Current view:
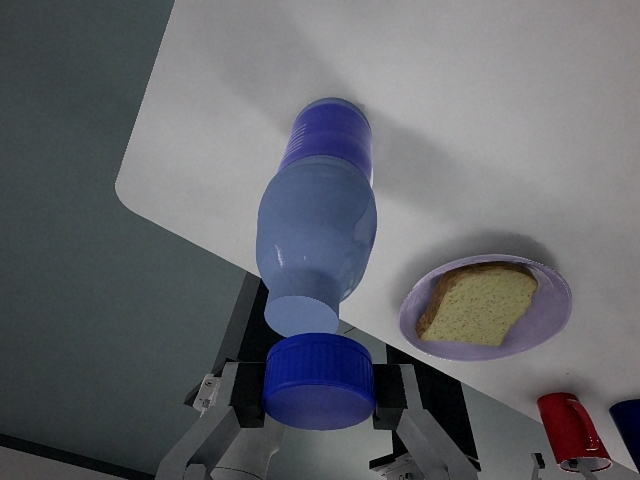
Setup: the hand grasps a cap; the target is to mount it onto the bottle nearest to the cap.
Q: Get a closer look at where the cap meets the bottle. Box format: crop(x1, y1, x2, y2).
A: crop(200, 190, 420, 410)
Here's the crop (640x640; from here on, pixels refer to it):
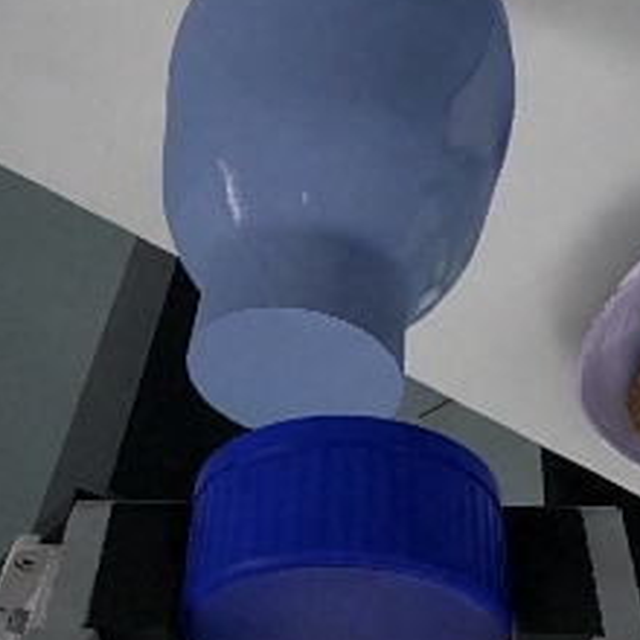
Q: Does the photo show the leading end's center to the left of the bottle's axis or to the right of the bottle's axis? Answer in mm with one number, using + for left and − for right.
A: -10
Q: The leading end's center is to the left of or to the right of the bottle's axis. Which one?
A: Right
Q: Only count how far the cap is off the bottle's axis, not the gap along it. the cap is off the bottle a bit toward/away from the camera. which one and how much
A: toward, 9 mm
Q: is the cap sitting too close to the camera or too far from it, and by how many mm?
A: too close to the camera, 9 mm
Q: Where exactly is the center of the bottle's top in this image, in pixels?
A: (294, 379)
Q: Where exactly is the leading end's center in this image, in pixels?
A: (347, 501)
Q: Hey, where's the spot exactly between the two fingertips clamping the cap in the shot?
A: (347, 517)
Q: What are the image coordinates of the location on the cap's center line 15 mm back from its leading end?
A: (344, 615)
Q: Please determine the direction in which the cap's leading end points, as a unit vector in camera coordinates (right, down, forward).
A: [0.03, -0.65, 0.76]
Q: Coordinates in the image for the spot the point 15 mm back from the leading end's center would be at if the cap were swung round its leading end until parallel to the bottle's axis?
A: (336, 614)
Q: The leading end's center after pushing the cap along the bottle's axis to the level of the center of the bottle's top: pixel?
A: (362, 351)
